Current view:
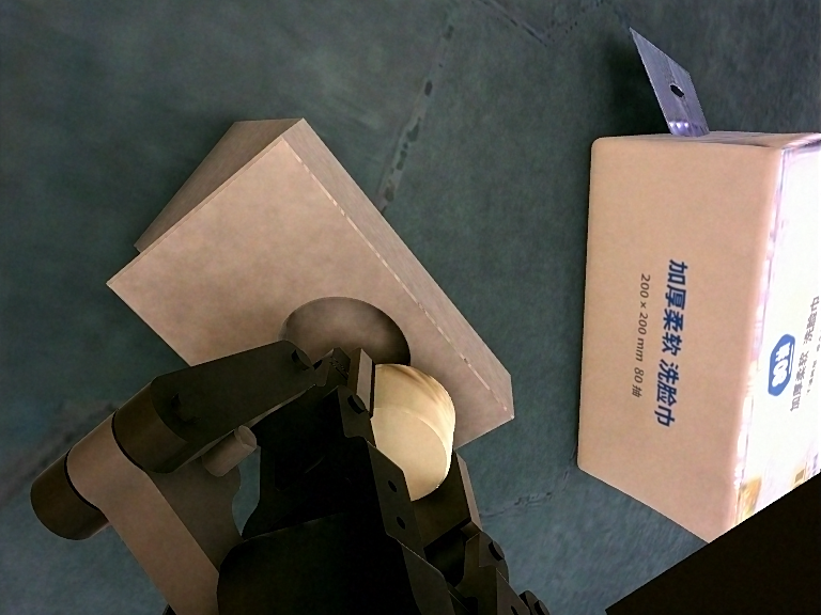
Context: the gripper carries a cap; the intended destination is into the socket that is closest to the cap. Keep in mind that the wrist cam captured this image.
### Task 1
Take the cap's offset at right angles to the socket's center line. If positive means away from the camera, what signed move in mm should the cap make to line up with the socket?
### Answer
-13.9 mm

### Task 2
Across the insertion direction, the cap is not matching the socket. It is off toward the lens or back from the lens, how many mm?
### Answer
Back from the lens, 13.9 mm.

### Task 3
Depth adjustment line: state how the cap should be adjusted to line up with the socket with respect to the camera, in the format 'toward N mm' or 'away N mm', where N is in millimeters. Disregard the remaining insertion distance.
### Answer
toward 13.9 mm

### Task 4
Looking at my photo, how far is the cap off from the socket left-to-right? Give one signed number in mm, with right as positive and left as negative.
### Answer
+20.1 mm
